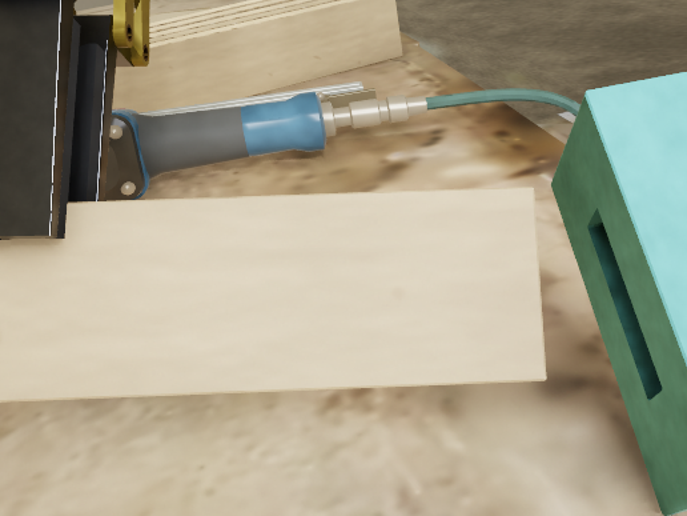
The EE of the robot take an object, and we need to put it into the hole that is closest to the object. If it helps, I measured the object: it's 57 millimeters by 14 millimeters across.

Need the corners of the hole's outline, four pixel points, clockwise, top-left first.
(597, 207), (662, 389), (648, 401), (587, 226)
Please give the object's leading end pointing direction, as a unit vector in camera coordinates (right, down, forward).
[1.00, -0.03, 0.02]
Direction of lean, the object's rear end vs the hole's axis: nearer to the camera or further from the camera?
further
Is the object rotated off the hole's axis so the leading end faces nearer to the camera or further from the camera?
nearer
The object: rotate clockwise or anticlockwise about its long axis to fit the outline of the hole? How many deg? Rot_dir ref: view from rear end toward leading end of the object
anticlockwise, 13°
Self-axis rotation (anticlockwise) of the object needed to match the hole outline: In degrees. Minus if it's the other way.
13
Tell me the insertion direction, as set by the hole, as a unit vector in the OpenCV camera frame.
[0.97, -0.19, 0.14]
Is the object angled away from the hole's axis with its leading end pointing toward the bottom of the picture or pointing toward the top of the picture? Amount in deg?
down, 10°
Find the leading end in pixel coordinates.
(537, 283)
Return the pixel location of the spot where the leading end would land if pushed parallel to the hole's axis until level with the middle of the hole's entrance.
(613, 266)
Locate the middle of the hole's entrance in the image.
(622, 302)
